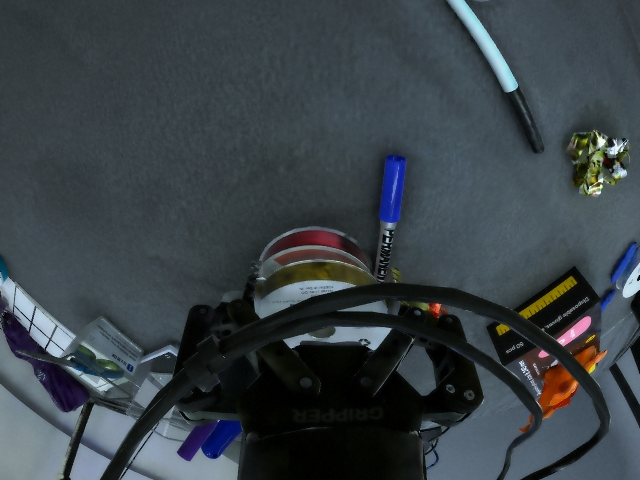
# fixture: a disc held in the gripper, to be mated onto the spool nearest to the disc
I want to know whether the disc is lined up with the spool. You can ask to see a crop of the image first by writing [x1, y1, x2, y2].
[210, 180, 450, 420]
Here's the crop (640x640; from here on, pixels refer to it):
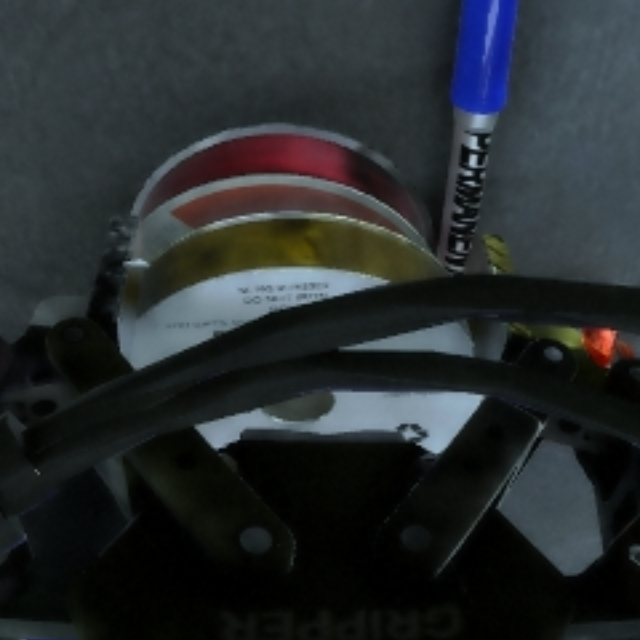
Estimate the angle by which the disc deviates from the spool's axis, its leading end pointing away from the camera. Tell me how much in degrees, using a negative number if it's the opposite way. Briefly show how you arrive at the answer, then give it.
If it were straight, the disc would be seen about 48° from end-on
It's seen about 50° from end-on
Its back end leans 50 - 48 = 2° further from the camera, so its leading end points nearer to the camera
=> -2
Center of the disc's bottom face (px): (293, 343)
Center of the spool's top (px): (275, 313)
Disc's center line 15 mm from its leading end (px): (292, 385)
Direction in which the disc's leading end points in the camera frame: [0.01, -0.59, 0.80]
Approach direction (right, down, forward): [0.03, -0.57, 0.82]
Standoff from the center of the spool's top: 13.2 mm
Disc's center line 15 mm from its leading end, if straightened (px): (292, 384)
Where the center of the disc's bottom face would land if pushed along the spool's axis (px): (294, 310)
